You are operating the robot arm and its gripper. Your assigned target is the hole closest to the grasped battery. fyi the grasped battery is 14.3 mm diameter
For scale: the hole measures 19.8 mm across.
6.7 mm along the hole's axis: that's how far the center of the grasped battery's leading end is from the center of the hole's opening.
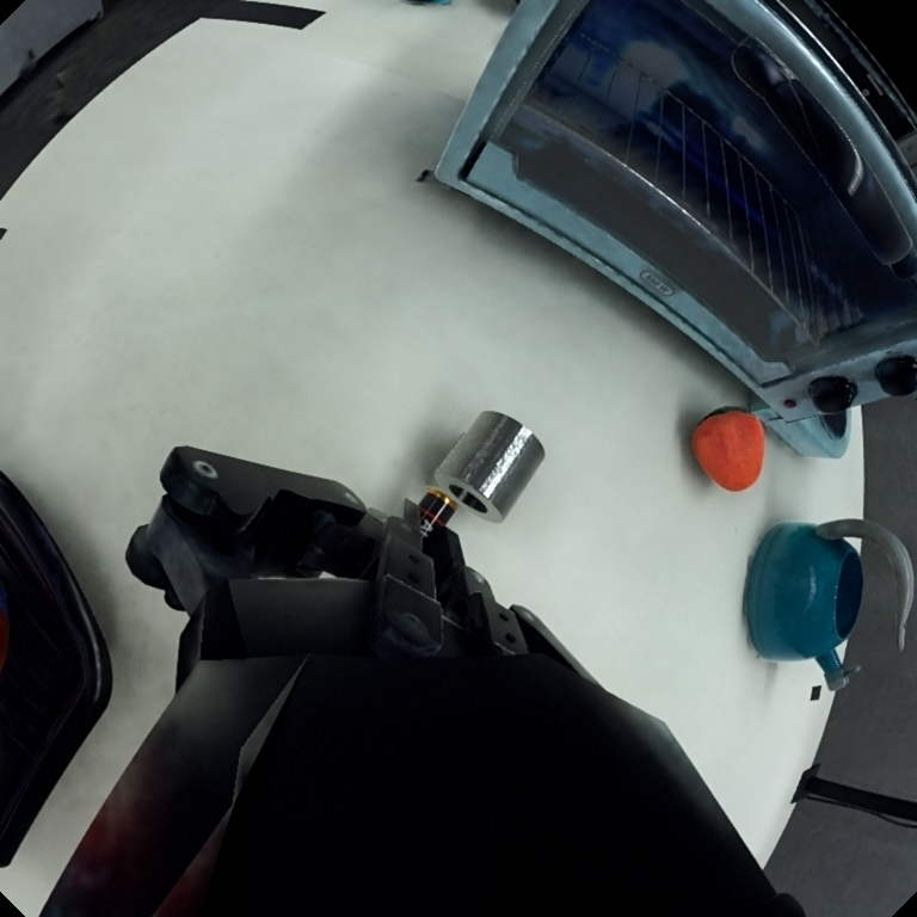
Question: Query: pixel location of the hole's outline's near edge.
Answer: (472, 494)
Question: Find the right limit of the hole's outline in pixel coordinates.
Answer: (487, 512)
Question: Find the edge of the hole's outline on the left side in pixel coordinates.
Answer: (448, 485)
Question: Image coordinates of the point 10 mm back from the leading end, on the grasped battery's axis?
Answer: (429, 517)
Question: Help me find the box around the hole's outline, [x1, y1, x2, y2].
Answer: [448, 484, 487, 513]
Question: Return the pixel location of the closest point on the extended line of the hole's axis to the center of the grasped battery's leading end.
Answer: (459, 511)
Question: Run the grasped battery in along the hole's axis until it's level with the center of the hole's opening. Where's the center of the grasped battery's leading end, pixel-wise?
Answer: (453, 485)
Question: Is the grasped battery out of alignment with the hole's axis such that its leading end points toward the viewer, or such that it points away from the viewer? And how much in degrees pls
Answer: 0°
